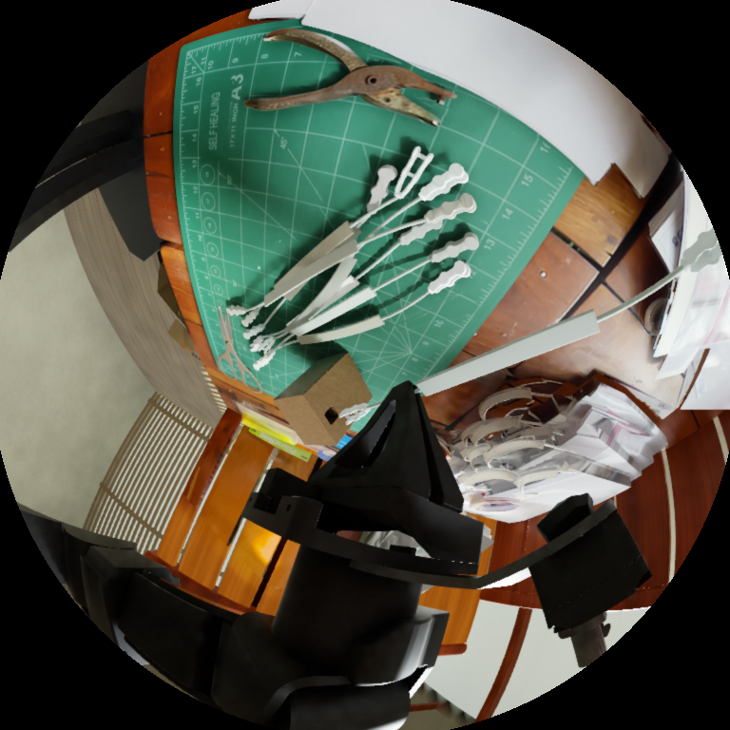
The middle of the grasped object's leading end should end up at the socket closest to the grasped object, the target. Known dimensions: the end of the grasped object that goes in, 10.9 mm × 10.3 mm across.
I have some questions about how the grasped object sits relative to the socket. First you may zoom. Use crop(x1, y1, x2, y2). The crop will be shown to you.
crop(300, 360, 410, 470)
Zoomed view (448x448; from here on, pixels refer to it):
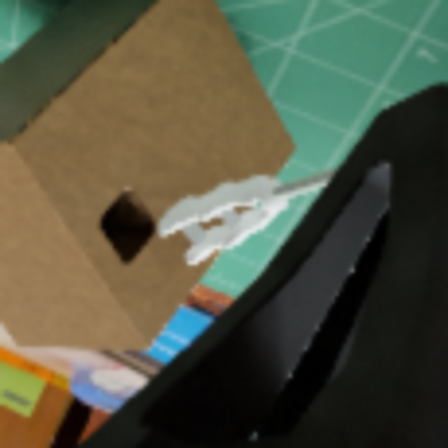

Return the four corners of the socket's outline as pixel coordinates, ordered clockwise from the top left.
[130, 183], [159, 228], [126, 268], [96, 221]

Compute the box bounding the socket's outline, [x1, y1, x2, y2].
[96, 183, 159, 268]

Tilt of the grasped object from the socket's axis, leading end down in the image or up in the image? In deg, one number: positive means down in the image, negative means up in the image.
9

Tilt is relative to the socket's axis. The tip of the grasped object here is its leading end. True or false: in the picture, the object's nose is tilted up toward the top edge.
False

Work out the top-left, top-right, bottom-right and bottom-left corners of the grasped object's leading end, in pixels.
[176, 201], [210, 239], [186, 267], [151, 228]

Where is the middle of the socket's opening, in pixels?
[128, 225]

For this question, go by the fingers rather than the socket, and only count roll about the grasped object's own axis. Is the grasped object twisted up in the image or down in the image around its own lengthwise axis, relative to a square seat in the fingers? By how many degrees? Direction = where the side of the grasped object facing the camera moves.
Up, 18 degrees

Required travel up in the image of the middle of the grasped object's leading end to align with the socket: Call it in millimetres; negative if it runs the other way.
2.7

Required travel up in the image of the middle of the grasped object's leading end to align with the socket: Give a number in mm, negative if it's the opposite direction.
2.7

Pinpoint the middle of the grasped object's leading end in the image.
[181, 233]

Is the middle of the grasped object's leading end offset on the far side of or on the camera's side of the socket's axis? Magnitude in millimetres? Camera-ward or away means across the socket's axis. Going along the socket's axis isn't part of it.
Camera's side, 8.9 mm

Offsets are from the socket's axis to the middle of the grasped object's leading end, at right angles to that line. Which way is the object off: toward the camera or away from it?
Toward the camera, 8.9 mm.

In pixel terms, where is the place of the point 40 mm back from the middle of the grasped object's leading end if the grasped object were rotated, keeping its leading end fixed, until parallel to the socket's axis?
[351, 217]

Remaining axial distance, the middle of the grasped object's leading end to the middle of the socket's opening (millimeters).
23.9 mm

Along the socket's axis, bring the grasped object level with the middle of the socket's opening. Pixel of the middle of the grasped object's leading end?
[99, 240]

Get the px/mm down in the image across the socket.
4.6

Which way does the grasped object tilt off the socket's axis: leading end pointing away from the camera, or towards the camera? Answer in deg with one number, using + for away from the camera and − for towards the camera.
15

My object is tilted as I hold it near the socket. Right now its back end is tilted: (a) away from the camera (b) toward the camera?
b

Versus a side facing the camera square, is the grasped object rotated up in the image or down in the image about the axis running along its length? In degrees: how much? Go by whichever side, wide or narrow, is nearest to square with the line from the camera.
Down, 24 degrees
